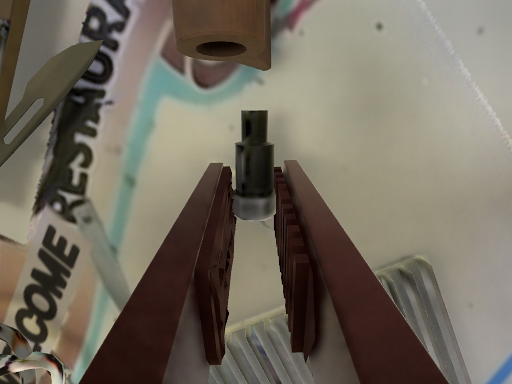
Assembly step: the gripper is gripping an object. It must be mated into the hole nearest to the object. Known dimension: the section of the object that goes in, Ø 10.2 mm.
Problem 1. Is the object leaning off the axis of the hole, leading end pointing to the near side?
Yes
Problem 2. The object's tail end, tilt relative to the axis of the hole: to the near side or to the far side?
Far side
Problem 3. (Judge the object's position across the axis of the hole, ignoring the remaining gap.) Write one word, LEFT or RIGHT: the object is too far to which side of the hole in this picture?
RIGHT
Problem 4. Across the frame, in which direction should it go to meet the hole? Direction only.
left
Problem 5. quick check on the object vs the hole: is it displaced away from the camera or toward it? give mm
toward the camera, 2.2 mm
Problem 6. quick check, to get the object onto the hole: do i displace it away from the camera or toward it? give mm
away from the camera, 2.2 mm
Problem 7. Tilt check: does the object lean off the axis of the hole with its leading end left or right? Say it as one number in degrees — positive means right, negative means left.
1.2
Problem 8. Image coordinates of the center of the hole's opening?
(221, 49)
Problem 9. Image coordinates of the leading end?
(254, 110)
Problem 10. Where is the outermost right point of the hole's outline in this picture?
(247, 49)
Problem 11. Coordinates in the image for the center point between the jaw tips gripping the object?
(254, 197)
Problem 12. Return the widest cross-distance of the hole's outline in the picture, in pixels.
52 px
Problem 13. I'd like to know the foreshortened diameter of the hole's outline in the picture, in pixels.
16 px
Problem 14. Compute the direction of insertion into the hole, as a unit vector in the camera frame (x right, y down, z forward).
[-0.03, -0.97, -0.22]
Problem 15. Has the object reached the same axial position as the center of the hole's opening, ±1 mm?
No
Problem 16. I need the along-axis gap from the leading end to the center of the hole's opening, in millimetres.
14.4 mm
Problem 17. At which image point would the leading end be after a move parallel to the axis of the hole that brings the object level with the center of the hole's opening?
(252, 46)
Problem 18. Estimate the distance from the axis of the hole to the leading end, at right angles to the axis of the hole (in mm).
7.8 mm
